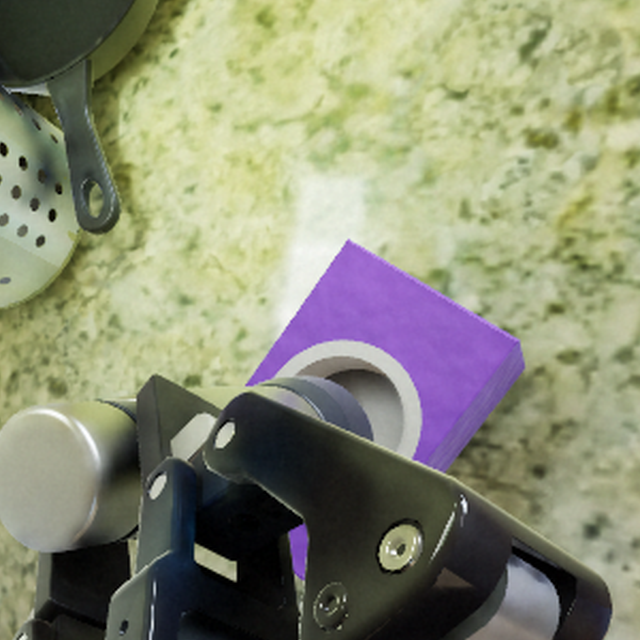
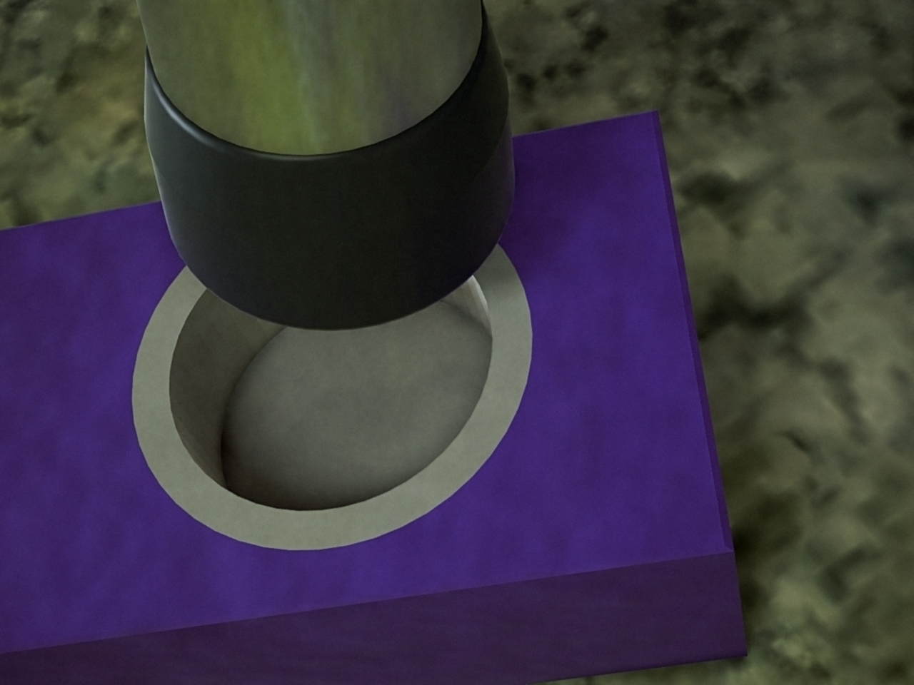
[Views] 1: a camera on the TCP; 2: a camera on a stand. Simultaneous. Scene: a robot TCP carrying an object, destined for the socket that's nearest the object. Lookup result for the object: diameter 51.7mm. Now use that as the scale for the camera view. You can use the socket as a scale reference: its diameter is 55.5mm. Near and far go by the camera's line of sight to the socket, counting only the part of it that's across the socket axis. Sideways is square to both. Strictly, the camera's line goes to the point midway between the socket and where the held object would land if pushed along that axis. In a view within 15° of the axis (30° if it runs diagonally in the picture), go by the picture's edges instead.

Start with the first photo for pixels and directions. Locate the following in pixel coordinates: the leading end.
x=307, y=446
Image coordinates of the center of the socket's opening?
x=335, y=422
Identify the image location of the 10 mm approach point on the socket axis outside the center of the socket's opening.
x=329, y=418
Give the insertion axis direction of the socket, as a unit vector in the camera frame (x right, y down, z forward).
[0.43, 0.11, 0.90]
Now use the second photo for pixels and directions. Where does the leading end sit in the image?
x=340, y=189
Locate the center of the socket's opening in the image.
x=327, y=355
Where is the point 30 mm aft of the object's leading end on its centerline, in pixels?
x=319, y=48
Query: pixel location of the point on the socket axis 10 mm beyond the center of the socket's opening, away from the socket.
x=310, y=326
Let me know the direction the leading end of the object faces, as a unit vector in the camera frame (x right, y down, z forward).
[0.03, 0.53, 0.85]
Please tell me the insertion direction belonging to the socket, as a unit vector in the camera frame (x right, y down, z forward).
[0.20, 0.49, 0.85]
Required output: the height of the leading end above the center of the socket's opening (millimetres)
33.6 mm
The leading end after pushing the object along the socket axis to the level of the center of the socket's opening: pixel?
x=394, y=304
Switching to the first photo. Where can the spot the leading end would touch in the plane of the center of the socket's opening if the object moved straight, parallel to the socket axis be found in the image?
x=333, y=456
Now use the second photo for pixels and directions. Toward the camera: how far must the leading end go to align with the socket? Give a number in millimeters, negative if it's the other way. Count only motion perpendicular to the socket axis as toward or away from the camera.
2.9
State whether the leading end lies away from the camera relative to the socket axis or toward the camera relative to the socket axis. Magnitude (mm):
away, 2.9 mm
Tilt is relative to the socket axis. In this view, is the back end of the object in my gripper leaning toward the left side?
No
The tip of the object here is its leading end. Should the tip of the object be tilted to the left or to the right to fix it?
The tip should be tilted to the right.
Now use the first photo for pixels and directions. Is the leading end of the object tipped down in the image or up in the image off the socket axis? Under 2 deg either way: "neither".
up
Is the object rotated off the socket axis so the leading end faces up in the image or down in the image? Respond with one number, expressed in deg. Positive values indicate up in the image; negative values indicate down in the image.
10
